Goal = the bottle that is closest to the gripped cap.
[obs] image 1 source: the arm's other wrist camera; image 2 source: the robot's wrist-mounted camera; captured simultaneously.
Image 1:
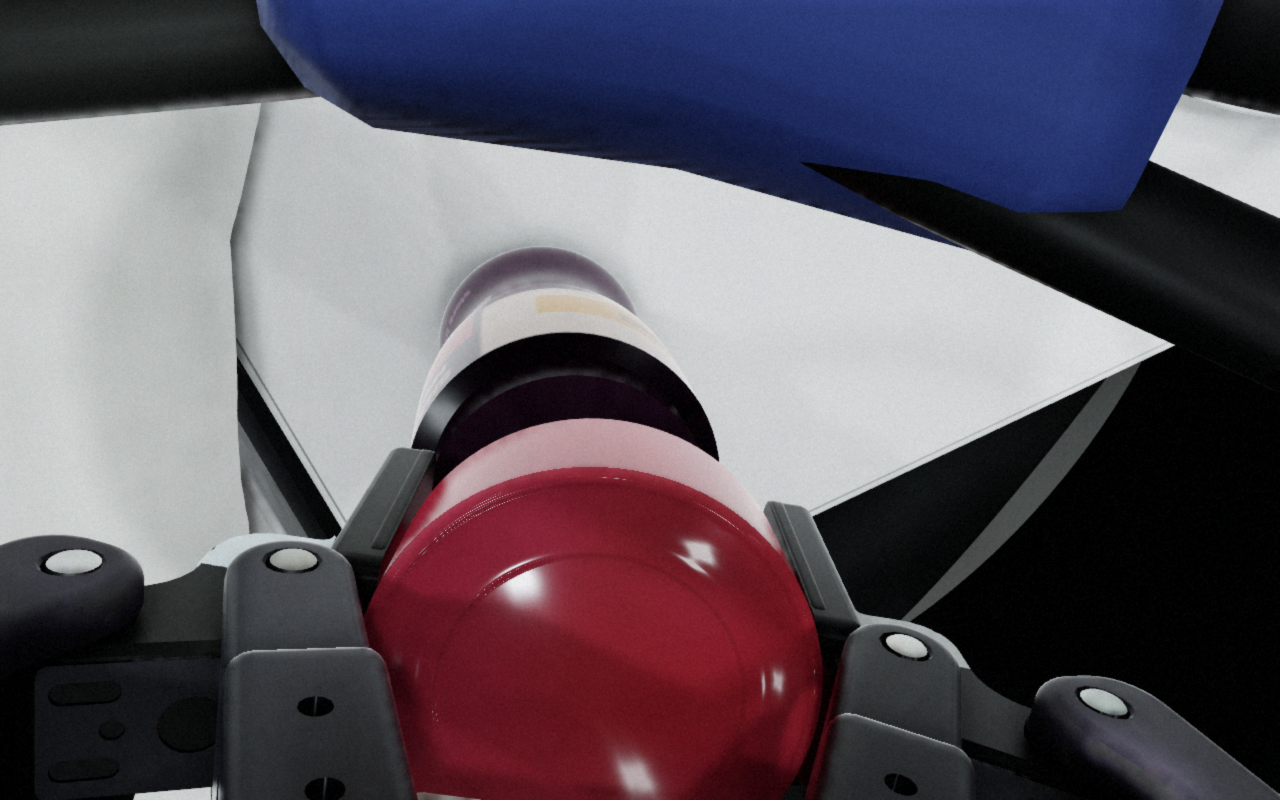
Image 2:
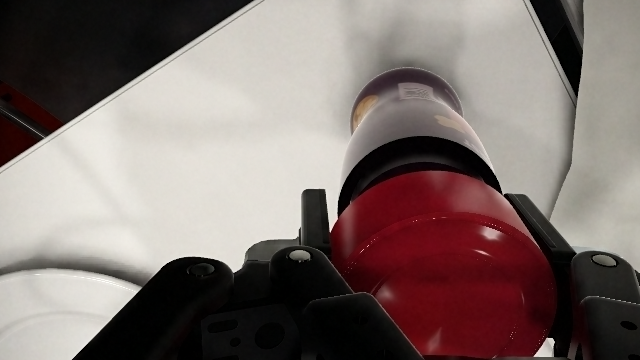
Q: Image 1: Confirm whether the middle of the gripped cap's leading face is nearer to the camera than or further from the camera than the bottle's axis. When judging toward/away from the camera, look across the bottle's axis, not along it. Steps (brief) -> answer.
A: Image 1: leading end at (591, 608), bottle at (571, 514)
Image 2: leading end at (424, 262), bottle at (422, 231)
Let g be the gap along the axis, d the offset away from image 1's camera, and s the offset to the right in image 1
s ≈ 0.3 mm
In image 1 it looks 12.1 mm out along the axis: 0.4 g + 0.92 d = 12.1
In image 2 it looks 7.4 mm out along the axis: 0.46 g - 0.89 d + 0.08 s = 7.4
Solving: g = 22.5 mm, d = 3.4 mm
Answer: Further

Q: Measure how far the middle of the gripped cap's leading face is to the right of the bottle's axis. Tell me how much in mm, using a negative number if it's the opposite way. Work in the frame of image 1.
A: 0.3

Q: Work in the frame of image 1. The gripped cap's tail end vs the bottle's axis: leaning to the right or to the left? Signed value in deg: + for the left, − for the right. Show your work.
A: Leading end at (591, 608)
20 mm back along its center line: (589, 689)
If it were straight, that would be at (607, 698)
The difference has a component of 15.8 px to the left
At about 9.39 px/mm, that's 15.8 / 9.39 = 1.7 mm
Its tail end leans asin(1.7 / 20) = 5° that way, so its leading end points to the right
Answer: 5

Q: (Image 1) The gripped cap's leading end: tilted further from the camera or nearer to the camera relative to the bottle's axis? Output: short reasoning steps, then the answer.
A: Leading end at (591, 608)
20 mm back along its center line: (589, 689)
If it were straight, that would be at (607, 698)
The difference has a component of 11.9 px nearer to the camera
At about 8.11 px/mm, that's 11.9 / 8.11 = 1.5 mm
Its tail end leans asin(1.5 / 20) = 4° that way, so its leading end points further from the camera
Answer: Further
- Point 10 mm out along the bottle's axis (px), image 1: (576, 542)
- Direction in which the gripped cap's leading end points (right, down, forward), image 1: [-0.04, -0.23, 0.97]
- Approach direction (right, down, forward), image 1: [-0.13, -0.29, 0.95]
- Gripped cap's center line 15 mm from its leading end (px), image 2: (435, 298)
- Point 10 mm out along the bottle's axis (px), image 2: (424, 249)
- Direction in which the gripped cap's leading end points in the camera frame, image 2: [-0.02, -0.42, 0.91]
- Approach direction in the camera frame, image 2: [0.08, -0.38, 0.92]
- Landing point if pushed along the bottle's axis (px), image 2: (418, 221)
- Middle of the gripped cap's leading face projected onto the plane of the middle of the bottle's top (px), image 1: (577, 534)

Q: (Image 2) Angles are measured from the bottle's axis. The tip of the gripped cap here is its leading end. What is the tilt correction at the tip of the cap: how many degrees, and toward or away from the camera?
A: 4° away from the camera

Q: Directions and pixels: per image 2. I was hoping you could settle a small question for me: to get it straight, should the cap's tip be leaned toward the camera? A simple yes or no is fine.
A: No
